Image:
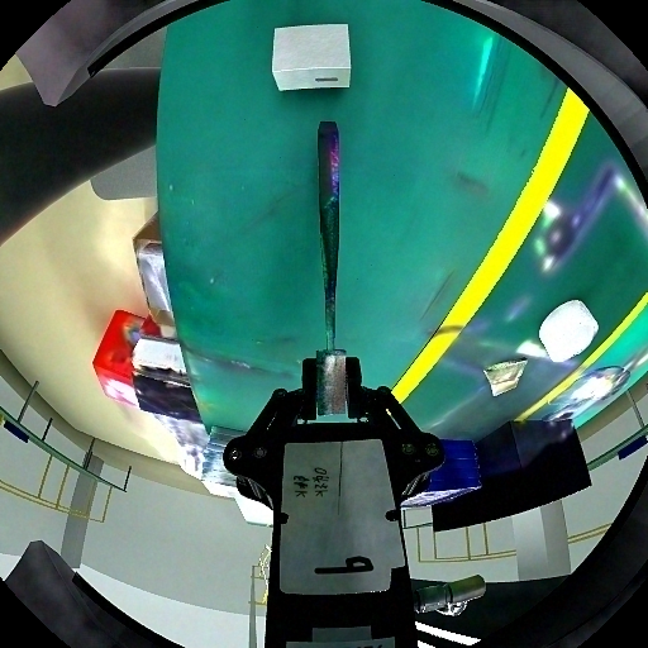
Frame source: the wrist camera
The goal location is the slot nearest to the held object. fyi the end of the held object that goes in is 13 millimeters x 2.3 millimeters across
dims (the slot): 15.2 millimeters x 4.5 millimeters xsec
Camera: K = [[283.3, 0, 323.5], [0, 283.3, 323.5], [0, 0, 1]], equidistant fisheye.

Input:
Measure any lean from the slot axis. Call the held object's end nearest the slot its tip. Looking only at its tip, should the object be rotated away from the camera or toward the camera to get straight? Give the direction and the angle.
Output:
Toward the camera, 8°
